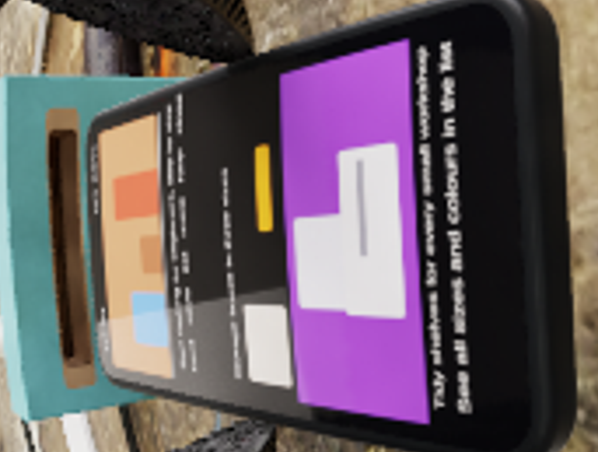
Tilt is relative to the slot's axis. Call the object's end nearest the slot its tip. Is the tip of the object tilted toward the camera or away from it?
toward

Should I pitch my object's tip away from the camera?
Yes.

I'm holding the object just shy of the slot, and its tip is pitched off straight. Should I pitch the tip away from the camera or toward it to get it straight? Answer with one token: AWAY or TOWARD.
AWAY
